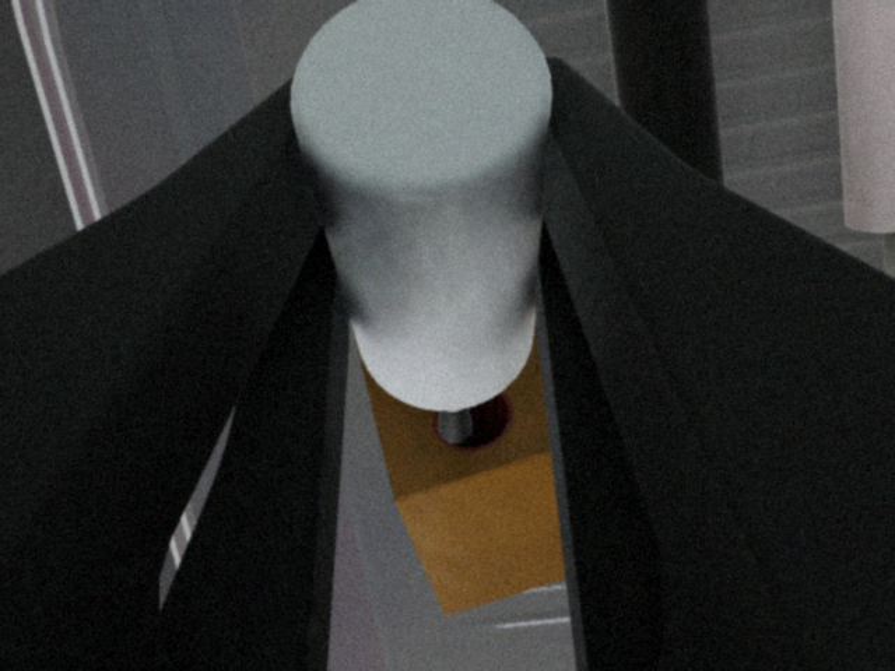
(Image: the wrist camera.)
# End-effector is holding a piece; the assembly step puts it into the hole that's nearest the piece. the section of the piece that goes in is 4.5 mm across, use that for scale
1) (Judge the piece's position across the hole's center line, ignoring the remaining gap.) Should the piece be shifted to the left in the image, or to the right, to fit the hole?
It should be shifted to the right.
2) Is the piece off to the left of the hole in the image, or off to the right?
It's off to the left.
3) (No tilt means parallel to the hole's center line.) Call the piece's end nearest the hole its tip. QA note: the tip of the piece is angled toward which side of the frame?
Left
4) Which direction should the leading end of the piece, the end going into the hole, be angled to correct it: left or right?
right
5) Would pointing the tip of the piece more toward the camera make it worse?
No
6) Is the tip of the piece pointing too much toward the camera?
No
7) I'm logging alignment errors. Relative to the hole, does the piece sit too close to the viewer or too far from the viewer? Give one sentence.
It sits too close to the viewer.
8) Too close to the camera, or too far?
Too close.
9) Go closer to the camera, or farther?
Farther.
